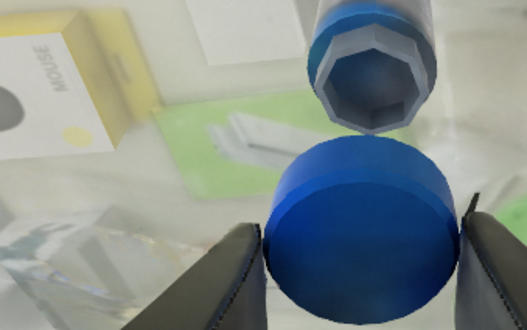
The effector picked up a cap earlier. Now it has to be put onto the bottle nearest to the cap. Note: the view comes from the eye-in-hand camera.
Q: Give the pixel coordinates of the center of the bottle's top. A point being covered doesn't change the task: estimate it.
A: (371, 91)
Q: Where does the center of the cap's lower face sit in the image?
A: (363, 213)
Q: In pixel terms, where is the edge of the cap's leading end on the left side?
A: (271, 210)
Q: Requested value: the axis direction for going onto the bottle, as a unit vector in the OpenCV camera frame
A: [-0.03, -0.63, 0.78]
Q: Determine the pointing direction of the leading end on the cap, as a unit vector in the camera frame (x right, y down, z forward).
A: [-0.06, -0.51, 0.86]
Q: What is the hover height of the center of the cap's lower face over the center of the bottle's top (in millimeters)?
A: 31.5
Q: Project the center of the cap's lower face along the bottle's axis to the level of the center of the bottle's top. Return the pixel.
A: (370, 90)
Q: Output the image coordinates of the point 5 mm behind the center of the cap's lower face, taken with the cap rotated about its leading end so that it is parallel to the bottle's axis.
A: (362, 239)
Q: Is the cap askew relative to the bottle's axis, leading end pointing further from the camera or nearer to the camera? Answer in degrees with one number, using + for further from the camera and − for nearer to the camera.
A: +9
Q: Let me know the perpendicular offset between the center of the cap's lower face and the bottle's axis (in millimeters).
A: 0.3
